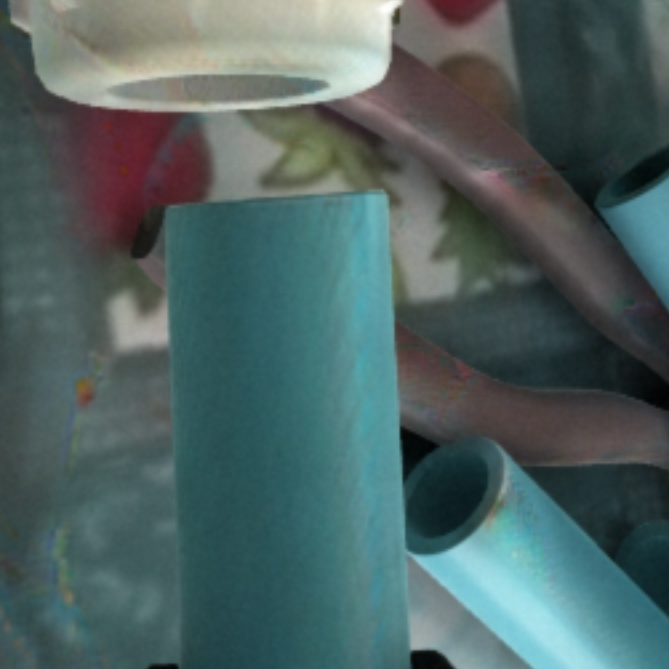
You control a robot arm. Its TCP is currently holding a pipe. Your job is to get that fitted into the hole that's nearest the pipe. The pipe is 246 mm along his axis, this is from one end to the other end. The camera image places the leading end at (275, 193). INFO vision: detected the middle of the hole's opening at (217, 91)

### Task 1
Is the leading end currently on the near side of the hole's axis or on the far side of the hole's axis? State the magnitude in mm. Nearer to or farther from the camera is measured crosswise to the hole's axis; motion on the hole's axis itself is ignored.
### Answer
7 mm to the near side
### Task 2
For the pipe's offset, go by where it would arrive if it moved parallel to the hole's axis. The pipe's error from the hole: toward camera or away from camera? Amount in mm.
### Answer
Toward camera, 7 mm.
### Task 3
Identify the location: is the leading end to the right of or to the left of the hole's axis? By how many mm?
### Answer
5 mm right
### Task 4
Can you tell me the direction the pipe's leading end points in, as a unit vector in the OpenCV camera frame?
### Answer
[-0.04, -1.00, 0.05]
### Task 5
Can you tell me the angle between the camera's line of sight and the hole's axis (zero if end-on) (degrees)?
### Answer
82
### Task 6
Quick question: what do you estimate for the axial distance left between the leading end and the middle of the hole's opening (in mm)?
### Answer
11
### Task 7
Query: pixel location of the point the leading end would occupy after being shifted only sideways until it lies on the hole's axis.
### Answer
(221, 199)
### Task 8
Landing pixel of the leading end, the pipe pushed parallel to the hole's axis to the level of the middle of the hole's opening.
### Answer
(270, 78)
